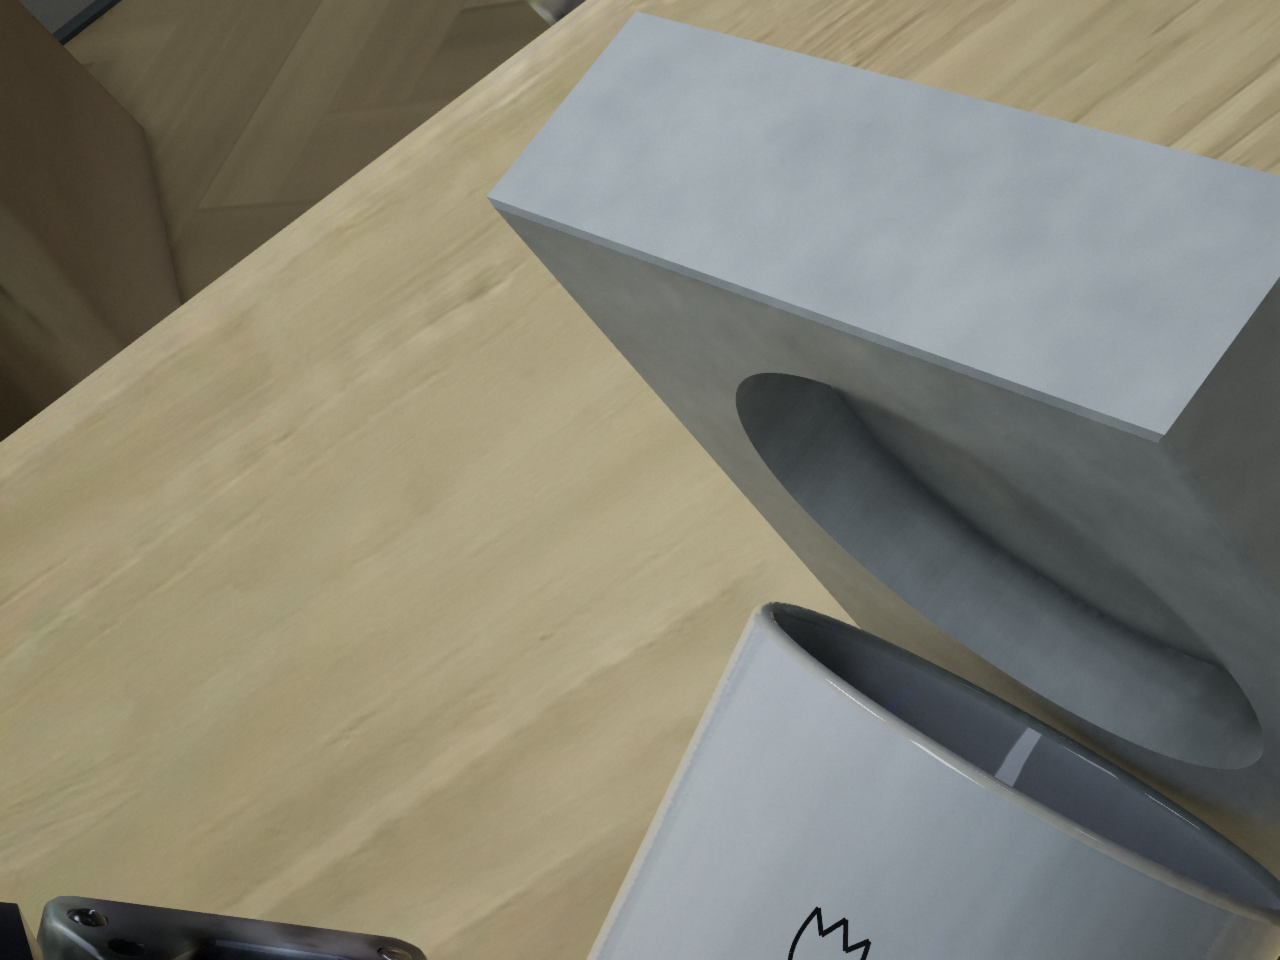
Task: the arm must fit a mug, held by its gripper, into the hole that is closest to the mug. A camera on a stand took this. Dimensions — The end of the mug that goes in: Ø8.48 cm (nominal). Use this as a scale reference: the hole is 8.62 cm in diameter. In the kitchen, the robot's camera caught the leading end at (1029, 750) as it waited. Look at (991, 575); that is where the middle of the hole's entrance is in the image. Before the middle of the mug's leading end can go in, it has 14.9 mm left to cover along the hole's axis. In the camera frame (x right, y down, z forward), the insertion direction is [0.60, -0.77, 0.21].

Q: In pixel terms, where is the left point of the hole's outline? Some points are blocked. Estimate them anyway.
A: (734, 391)

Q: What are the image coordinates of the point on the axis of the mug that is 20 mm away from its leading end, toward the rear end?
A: (958, 877)

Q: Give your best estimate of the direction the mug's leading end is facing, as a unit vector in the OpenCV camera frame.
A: [0.48, -0.87, -0.10]

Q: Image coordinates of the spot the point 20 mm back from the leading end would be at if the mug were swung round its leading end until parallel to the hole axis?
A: (945, 868)

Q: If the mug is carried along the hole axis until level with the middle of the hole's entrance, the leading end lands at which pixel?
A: (1091, 664)

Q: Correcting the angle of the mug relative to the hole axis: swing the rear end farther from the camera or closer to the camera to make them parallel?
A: Closer

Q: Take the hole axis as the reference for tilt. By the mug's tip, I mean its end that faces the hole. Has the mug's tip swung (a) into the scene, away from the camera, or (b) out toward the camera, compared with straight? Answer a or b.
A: b

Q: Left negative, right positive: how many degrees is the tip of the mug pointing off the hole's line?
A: -6°

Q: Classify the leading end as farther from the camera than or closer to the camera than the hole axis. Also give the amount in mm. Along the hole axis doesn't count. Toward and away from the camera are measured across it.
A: 8 mm farther

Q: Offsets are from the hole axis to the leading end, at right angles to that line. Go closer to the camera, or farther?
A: Closer.
